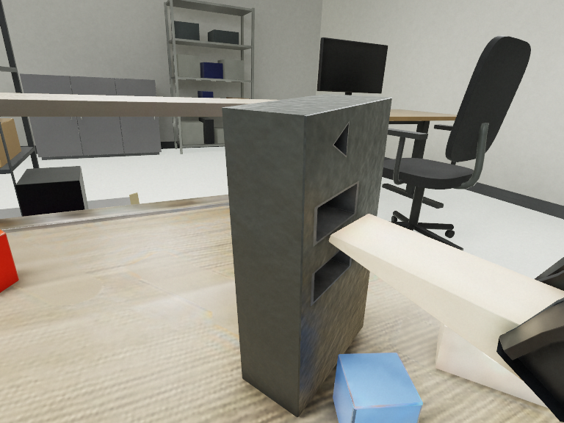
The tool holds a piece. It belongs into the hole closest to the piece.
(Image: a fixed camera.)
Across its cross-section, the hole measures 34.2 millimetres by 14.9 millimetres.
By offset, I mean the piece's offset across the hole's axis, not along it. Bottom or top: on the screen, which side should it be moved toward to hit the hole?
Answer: top
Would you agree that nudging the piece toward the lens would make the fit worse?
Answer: No
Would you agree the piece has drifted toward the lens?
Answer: No
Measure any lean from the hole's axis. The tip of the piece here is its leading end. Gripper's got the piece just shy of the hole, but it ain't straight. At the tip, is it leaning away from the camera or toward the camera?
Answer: Away
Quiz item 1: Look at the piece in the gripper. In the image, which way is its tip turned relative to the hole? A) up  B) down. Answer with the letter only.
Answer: A
